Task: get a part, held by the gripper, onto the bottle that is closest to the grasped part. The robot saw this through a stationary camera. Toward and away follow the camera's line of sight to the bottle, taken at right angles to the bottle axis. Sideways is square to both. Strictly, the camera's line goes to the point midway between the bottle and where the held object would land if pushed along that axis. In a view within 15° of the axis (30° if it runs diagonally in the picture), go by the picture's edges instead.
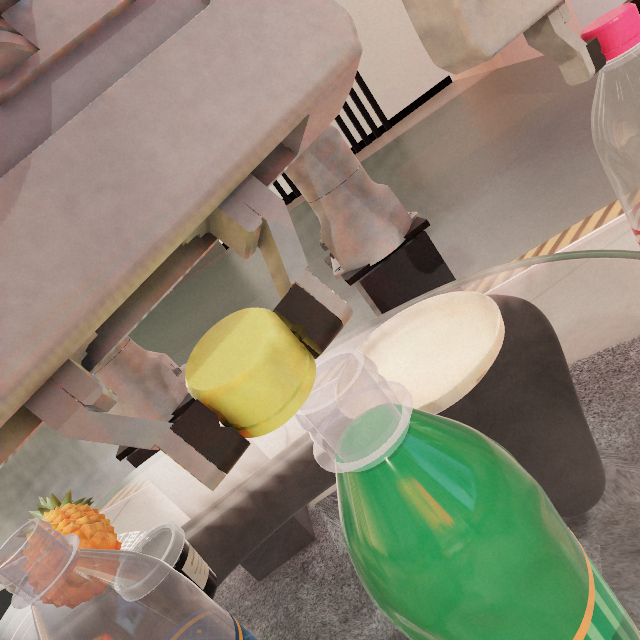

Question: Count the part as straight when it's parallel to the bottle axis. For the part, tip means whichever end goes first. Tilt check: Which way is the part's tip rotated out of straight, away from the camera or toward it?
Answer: The tip is rotated 15° away from the camera.
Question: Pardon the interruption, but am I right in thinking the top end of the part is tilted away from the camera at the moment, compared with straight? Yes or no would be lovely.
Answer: No
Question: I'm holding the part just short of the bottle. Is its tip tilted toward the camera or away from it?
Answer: Away from the camera.
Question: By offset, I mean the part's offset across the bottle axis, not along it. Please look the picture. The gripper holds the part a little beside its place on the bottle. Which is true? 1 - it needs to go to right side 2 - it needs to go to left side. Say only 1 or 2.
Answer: 1
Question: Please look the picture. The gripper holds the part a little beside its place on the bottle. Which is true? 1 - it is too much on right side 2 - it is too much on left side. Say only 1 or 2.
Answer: 2
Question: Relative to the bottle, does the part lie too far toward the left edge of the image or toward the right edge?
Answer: It lies too far toward the left edge.
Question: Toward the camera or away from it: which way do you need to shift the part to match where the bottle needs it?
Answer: Toward
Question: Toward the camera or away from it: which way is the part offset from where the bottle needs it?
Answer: Away
